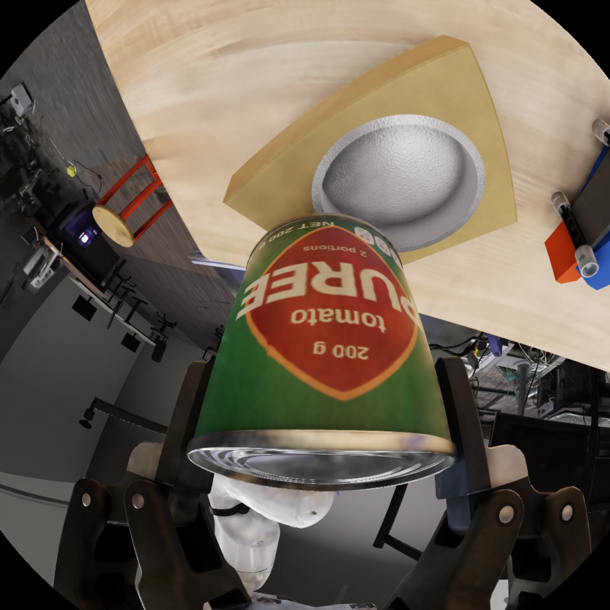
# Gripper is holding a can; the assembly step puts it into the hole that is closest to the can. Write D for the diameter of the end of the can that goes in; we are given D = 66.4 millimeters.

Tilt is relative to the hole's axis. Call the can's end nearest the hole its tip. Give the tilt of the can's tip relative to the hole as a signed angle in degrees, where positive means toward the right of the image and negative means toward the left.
-3°

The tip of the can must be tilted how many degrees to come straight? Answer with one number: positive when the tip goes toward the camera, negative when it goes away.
+19°

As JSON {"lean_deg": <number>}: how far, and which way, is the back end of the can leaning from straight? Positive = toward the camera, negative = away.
{"lean_deg": 19}

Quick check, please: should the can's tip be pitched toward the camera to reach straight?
Yes

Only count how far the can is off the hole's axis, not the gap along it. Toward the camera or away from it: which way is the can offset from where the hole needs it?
Away

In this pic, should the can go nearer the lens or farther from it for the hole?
Nearer

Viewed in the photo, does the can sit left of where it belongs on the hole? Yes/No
Yes

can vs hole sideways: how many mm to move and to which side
38.4 mm, right

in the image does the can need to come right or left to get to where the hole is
right
